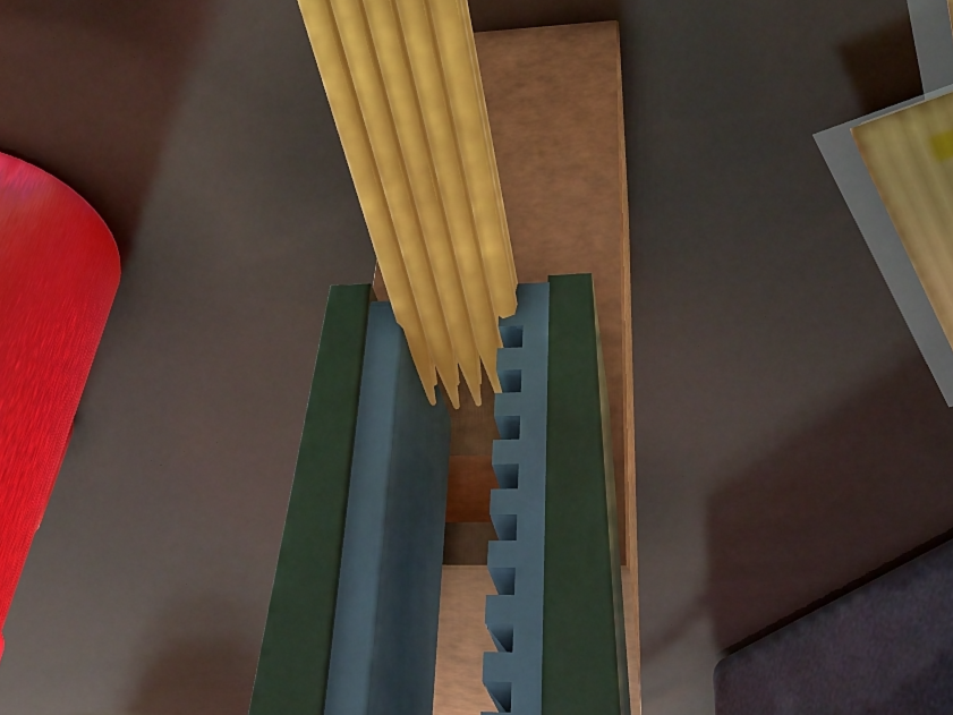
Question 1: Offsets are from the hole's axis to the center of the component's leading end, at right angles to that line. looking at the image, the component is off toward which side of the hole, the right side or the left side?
the right side
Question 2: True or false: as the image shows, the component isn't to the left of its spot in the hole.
True
